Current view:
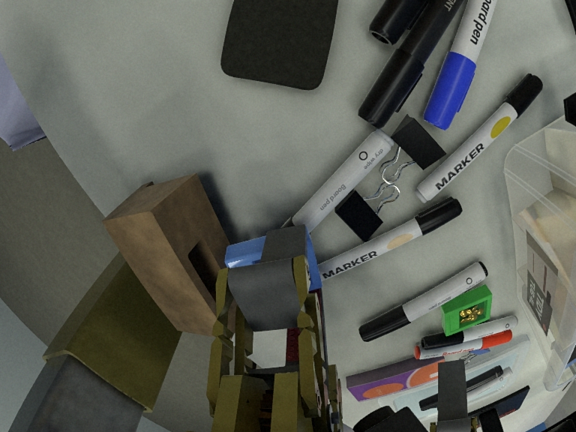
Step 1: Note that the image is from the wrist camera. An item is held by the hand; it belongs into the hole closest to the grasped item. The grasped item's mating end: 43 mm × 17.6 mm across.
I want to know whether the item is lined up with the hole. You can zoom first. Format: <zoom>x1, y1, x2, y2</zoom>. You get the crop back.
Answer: <zoom>160, 150, 370, 360</zoom>
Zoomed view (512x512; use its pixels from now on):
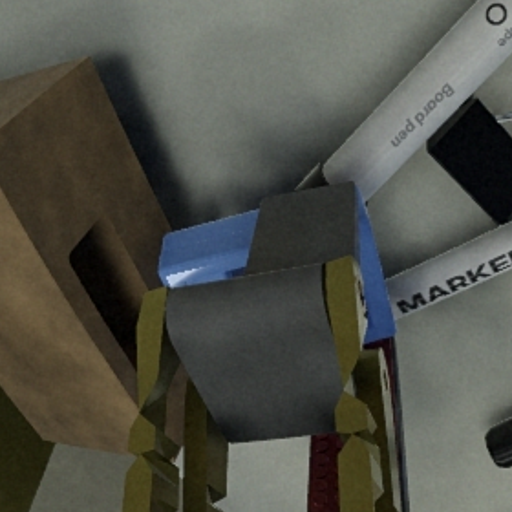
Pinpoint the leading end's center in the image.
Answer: (186, 310)
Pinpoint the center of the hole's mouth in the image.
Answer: (125, 301)
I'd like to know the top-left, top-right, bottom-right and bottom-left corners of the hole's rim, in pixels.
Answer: (105, 210), (175, 337), (145, 386), (65, 257)
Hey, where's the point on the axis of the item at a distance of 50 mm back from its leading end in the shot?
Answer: (364, 264)
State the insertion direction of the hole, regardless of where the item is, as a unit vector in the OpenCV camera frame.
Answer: [-0.91, 0.11, 0.40]
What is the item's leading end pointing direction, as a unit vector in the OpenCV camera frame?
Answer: [-0.96, 0.26, 0.03]
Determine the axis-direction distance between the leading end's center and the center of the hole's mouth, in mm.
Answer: 7 mm
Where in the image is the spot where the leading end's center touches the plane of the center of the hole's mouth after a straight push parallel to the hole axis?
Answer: (167, 310)
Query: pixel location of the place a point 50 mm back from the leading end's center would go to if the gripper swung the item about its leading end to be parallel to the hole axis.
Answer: (358, 307)
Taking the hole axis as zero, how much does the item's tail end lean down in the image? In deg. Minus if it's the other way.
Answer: -13
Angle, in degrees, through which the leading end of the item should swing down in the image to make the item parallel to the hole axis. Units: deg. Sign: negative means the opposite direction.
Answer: -13
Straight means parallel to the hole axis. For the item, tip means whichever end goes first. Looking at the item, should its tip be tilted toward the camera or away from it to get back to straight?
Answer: away
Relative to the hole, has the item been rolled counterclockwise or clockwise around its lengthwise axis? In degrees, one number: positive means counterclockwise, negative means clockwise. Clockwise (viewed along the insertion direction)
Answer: +3
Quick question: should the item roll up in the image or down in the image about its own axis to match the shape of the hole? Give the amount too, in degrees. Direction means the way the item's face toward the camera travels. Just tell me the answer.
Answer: Up, 3°
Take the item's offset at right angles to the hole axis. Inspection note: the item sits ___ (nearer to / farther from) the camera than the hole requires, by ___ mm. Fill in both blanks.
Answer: Farther from, 19 mm
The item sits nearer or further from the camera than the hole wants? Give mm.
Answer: Further, 19 mm.
